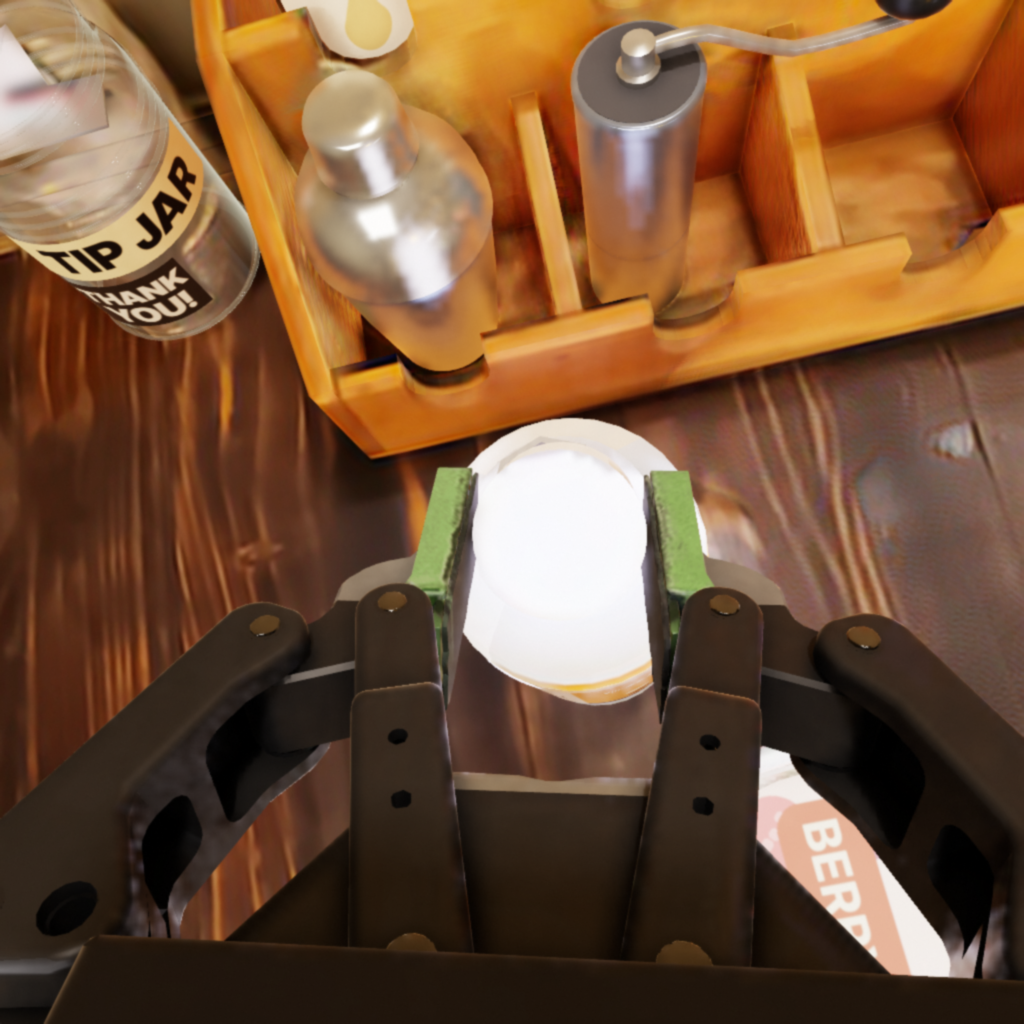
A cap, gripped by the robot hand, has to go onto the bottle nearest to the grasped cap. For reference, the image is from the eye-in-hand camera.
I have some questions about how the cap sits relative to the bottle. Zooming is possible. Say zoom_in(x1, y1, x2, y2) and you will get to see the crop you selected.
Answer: zoom_in(390, 360, 710, 680)
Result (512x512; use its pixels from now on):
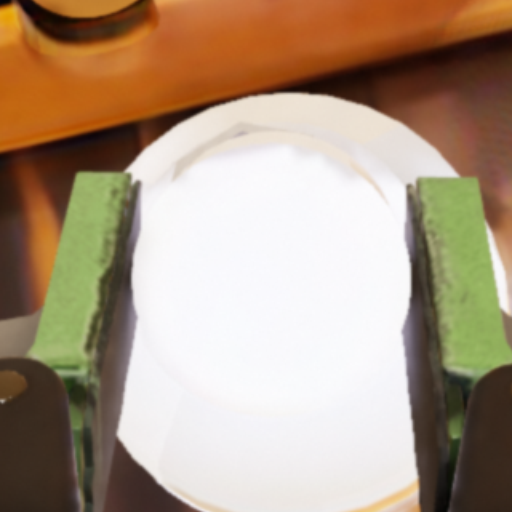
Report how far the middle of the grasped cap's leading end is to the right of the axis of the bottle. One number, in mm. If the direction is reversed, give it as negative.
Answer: +0.6
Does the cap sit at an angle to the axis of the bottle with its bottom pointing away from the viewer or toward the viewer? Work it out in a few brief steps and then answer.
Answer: Bottom at (274, 255)
20 mm back along its center line: (269, 284)
If it were straight, that would be at (259, 213)
The difference has a component of 66.8 px toward the viewer
At about 8.22 px/mm, that's 66.8 / 8.22 = 8.1 mm
Its top leans asin(8.1 / 20) = 24° that way, so its bottom points away from the viewer
Answer: away
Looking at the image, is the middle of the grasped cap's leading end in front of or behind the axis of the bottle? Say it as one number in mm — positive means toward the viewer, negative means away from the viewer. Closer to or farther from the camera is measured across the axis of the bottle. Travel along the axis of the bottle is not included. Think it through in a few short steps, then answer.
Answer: Bottom at (274, 255), bottle at (254, 213)
Gap along the axis ≈ 7.4 mm
Pushed straight on, it lands at (279, 269)
Its miss has a component of 60.8 px toward the viewer
Scale that way ≈ 6.92 px/mm
Offset = 60.8 / 6.92 = 8.8 mm
Answer: +8.8
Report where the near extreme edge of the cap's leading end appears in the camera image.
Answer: (320, 368)
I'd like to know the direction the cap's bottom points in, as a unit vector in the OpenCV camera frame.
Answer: [0.09, -0.16, 0.98]
